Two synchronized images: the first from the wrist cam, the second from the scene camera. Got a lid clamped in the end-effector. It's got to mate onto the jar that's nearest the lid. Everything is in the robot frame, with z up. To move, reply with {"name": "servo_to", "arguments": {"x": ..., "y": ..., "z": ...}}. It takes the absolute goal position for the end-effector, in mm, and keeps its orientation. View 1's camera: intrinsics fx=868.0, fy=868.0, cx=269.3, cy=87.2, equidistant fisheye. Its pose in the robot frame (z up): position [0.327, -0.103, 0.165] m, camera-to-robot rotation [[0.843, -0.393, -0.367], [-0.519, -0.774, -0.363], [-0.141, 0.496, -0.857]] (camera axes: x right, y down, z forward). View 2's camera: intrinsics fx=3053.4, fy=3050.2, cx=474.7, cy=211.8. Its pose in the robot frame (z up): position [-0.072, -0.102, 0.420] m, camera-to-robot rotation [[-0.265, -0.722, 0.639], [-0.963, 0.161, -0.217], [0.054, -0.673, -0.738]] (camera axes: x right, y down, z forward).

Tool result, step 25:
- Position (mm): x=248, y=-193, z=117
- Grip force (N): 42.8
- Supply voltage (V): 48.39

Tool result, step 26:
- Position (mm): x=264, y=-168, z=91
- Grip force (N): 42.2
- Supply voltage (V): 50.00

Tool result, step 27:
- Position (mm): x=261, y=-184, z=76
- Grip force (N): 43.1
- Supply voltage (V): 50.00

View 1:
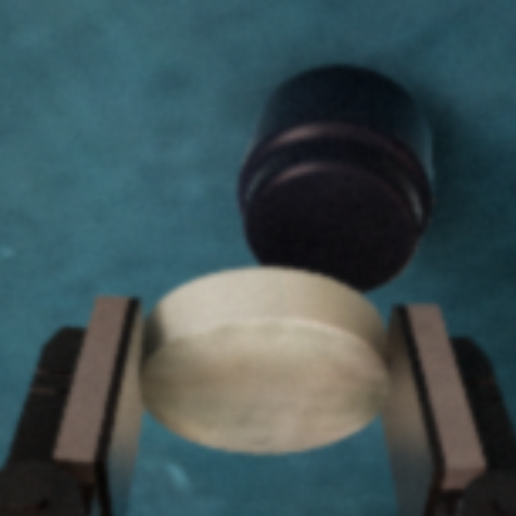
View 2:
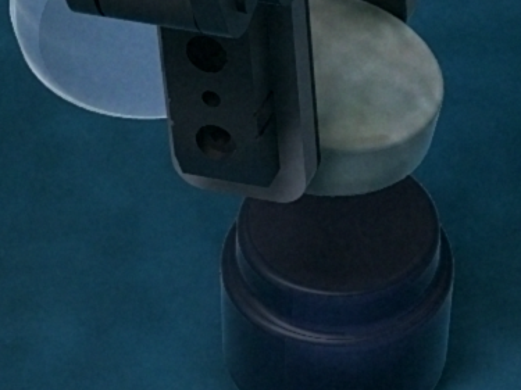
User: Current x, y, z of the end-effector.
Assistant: x=261, y=-184, z=76
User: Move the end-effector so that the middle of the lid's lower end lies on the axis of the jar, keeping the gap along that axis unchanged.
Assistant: {"name": "servo_to", "arguments": {"x": 266, "y": -191, "z": 76}}
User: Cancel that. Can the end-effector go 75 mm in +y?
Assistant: {"name": "servo_to", "arguments": {"x": 261, "y": -109, "z": 76}}
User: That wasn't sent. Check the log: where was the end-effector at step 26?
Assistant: x=264, y=-168, z=91
